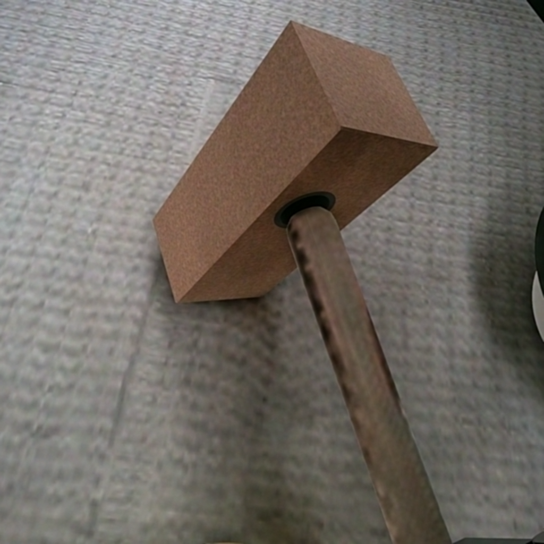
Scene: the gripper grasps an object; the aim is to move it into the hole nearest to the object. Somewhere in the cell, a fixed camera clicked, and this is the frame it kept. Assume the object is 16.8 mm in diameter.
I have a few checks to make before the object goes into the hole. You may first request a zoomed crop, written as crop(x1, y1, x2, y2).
crop(210, 110, 500, 400)
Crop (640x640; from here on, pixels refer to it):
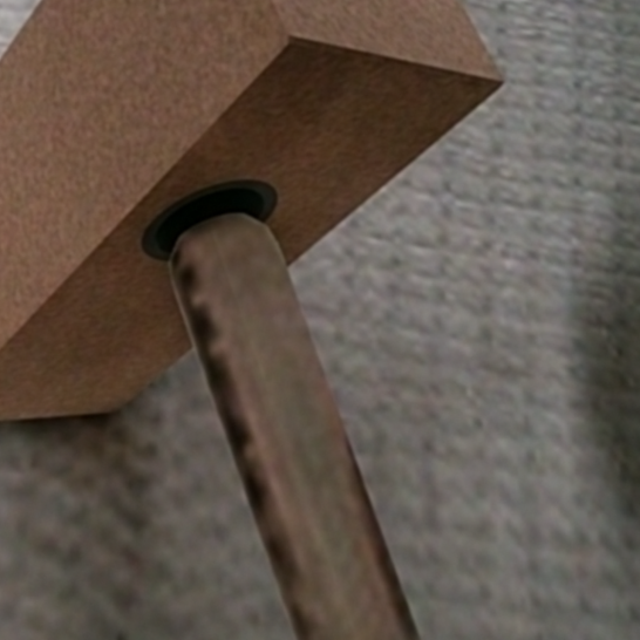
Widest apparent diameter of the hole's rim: 117 px
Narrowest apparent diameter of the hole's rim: 51 px
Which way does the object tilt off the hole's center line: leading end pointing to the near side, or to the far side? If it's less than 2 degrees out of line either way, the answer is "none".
Near side
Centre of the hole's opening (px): (209,222)
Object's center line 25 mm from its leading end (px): (267,385)
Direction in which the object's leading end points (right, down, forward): [-0.30, -0.93, 0.23]
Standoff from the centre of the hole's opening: 1.2 mm
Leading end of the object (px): (213,230)
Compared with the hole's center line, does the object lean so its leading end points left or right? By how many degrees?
Right, 3 degrees
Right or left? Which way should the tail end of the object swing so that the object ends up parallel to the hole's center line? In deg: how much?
Right, 3 degrees
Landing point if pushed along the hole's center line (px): (210,223)
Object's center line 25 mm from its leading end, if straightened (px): (273,377)
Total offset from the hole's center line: 0.4 mm
